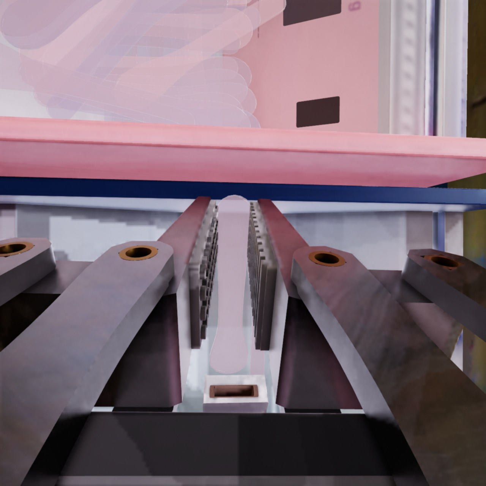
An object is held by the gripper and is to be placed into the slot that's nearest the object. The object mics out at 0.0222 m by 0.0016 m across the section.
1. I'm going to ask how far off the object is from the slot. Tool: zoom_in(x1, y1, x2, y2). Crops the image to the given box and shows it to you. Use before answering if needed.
zoom_in(130, 240, 360, 470)
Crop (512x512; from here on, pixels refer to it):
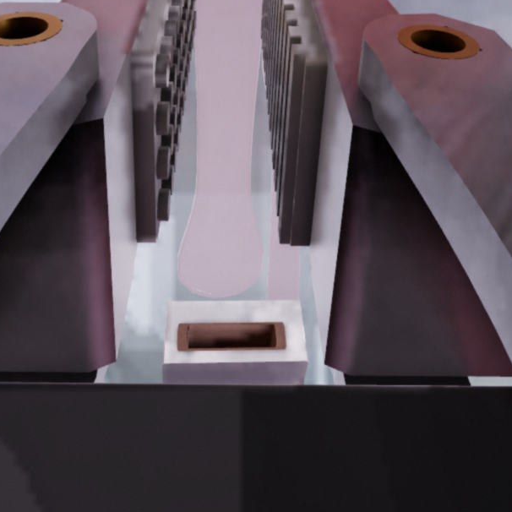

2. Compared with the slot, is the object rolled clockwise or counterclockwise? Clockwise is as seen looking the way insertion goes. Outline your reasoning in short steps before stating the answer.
Across its leading end, its midline runs from (202, 296) to (236, 294)
Matched to the slot, that would run from (201, 295) to (236, 295)
So it's rolled about 2° counterclockwise
Answer: Counterclockwise

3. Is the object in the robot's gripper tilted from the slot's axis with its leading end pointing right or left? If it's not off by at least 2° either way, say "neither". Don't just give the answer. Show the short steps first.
Leading end at (219, 295)
50 mm back along its center line: (223, 183)
If it were straight, that would be at (228, 167)
The difference has a component of 3.7 px left
At about 4.35 px/mm, that's 3.7 / 4.35 = 0.9 mm
Its back end leans asin(0.9 / 50) = 1° that way, so its leading end points right
Answer: neither

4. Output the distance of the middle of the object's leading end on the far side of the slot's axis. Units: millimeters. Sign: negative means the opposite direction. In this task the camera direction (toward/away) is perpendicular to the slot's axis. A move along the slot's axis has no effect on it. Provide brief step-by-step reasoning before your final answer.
Leading end at (219, 295), slot at (231, 336)
Gap along the axis ≈ 32.5 mm
Pushed straight in, it lands at (214, 359)
Its miss has a component of 24.4 px toward the camera
Scale that way ≈ 3.22 px/mm
Offset = 24.4 / 3.22 = 7.6 mm
Answer: -7.6

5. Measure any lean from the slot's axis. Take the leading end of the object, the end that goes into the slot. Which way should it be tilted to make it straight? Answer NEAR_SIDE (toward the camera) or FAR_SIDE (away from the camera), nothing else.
NEAR_SIDE

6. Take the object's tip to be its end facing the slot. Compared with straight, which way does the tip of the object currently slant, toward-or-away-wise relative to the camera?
Away from the camera

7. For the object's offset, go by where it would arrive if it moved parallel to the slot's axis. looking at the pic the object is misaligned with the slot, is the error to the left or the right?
to the left

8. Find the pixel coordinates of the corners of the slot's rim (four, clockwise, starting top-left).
(187, 325), (274, 324), (276, 347), (186, 348)

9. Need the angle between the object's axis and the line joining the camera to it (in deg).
28°

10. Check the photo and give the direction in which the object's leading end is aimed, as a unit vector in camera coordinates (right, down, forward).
[-0.05, 0.79, 0.61]
